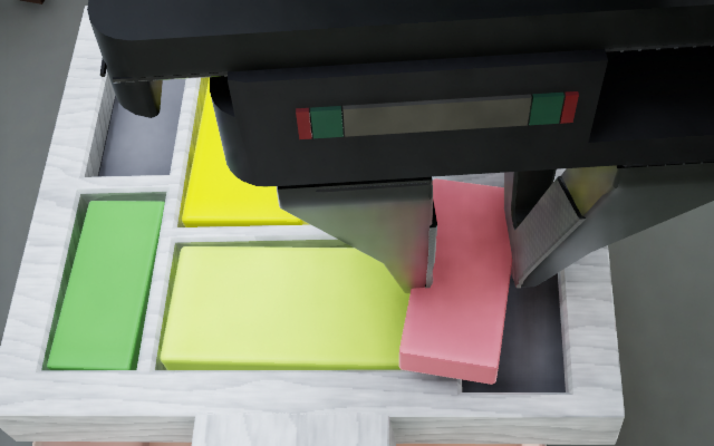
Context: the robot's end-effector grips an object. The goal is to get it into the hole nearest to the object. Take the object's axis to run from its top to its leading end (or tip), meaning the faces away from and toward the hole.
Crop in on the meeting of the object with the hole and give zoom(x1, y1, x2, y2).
zoom(250, 56, 640, 446)
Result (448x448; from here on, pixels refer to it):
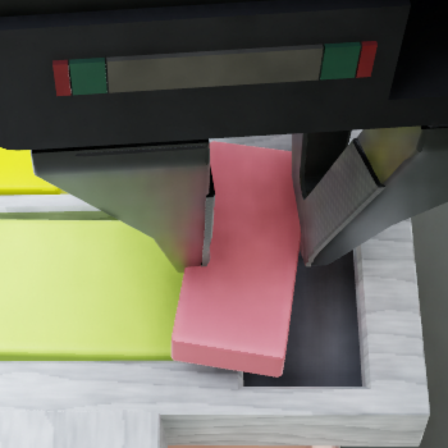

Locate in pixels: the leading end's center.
(242, 264)

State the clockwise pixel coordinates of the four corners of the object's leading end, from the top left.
(208, 162), (308, 176), (281, 379), (170, 361)

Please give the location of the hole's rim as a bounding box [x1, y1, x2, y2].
[238, 161, 368, 386]

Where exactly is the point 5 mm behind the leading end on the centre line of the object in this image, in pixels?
(244, 249)

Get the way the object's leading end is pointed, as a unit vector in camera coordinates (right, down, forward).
[0.04, 0.58, 0.82]

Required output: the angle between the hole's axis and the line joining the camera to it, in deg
27 degrees

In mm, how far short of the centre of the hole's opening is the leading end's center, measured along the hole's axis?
5.3 mm

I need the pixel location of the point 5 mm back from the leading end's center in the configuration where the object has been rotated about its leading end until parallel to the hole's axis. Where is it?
(242, 251)

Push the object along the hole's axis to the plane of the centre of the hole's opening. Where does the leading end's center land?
(243, 277)

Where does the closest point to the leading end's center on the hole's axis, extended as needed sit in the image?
(299, 255)

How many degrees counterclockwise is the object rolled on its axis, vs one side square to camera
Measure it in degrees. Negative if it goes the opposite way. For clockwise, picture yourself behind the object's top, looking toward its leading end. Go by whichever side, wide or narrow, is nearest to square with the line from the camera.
-3

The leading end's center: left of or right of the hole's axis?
Left

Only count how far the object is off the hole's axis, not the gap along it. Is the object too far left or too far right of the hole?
left

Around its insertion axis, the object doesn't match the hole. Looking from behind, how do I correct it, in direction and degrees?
Counter-clockwise by 8°

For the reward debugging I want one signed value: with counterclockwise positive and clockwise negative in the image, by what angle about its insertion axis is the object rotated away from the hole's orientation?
-8°

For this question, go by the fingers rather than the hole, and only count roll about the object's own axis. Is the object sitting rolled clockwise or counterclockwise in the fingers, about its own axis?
Clockwise

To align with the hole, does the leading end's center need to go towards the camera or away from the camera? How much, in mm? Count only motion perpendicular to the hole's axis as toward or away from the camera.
Away, 1.7 mm

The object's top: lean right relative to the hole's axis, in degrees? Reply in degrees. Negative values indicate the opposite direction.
4

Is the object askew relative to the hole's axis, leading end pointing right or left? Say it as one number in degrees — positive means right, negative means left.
-4

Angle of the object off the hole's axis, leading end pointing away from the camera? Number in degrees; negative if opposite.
-4
